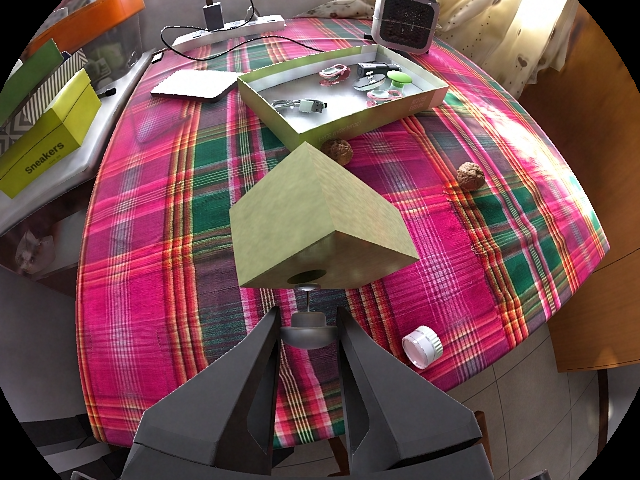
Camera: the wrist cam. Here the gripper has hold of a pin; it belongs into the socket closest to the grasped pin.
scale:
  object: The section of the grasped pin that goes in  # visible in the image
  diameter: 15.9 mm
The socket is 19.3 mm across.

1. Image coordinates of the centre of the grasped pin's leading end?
[307, 283]

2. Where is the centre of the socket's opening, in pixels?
[306, 277]

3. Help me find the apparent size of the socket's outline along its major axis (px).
41 px

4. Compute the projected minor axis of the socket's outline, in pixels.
11 px

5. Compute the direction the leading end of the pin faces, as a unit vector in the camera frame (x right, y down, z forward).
[-0.03, -0.95, 0.31]

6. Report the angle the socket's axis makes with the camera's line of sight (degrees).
75°

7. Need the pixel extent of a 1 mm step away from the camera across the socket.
0.5

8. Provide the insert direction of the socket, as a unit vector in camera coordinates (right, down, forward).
[-0.26, -0.89, 0.38]

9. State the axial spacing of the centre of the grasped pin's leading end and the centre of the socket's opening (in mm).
3.3 mm

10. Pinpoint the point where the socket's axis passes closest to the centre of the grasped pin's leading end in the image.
[308, 283]

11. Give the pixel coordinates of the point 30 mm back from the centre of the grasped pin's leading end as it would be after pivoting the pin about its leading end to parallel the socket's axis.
[324, 346]

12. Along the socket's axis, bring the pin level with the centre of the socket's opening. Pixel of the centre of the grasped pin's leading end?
[305, 277]

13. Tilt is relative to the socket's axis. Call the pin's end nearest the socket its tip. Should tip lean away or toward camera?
away

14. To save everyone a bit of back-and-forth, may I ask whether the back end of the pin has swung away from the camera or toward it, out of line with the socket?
Away

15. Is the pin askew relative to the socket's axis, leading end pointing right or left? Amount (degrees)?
right, 13°

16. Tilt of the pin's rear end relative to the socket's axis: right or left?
left
